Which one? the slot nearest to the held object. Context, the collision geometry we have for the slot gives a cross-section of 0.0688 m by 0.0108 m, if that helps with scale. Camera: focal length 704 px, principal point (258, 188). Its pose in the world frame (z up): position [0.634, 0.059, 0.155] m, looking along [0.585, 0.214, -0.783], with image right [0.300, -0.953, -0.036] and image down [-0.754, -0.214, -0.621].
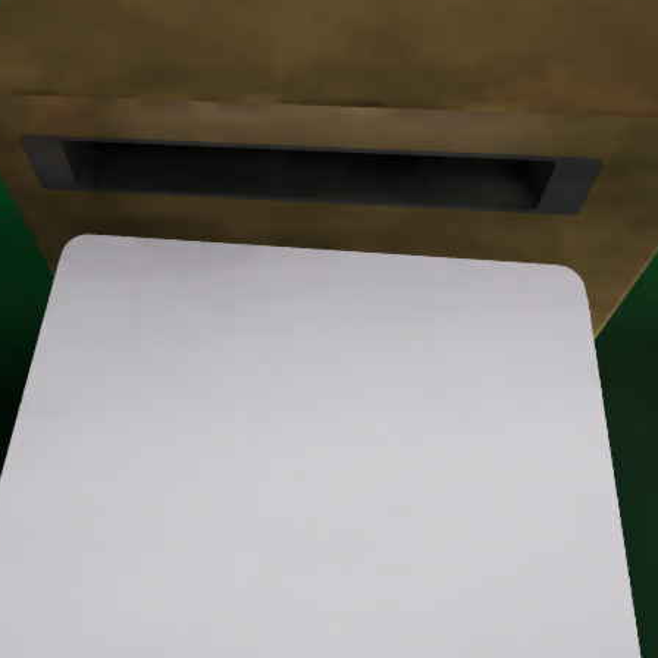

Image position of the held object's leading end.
(314, 261)
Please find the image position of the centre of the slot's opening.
(299, 175)
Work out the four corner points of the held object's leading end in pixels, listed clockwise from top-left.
(70, 229), (578, 262), (555, 292), (88, 260)
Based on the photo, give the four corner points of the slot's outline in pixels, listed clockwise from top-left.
(59, 140), (557, 161), (536, 209), (78, 187)
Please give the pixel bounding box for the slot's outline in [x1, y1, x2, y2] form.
[59, 140, 557, 209]
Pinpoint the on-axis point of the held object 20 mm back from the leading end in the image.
(305, 411)
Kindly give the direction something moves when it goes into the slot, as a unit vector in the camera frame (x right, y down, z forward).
[0.10, -0.78, 0.62]
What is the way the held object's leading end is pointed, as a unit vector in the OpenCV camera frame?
[0.10, -0.85, 0.51]
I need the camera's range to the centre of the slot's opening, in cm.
10.2 cm
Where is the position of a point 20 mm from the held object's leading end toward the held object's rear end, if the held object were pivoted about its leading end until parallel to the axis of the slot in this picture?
(306, 404)
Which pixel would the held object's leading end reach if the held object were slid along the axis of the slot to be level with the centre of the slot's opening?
(319, 187)
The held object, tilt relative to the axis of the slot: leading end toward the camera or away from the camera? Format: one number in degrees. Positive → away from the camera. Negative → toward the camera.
-7
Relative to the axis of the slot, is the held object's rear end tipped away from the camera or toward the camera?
away
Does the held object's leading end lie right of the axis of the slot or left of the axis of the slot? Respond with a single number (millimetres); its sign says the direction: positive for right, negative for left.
2.9
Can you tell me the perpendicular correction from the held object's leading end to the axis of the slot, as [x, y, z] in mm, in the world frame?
[-0.6, 2.8, 2.7]
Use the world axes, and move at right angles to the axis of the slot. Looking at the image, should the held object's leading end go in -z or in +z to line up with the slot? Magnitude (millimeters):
+z, 2.7 mm
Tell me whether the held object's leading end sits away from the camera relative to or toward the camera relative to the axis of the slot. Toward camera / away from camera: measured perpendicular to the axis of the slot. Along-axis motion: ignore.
away
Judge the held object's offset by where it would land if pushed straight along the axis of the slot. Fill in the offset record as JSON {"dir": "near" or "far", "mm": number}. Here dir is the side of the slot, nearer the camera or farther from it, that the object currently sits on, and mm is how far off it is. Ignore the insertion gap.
{"dir": "far", "mm": 2.6}
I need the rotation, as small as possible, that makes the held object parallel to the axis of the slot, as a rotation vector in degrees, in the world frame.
[-2, 7, 0]
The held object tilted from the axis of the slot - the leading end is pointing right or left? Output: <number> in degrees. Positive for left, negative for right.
0
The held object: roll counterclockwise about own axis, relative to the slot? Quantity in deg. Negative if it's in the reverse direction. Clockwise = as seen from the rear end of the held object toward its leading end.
0
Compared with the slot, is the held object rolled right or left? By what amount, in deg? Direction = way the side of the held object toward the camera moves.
0°
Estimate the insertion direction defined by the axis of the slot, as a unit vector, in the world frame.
[0.98, 0.20, 0.00]
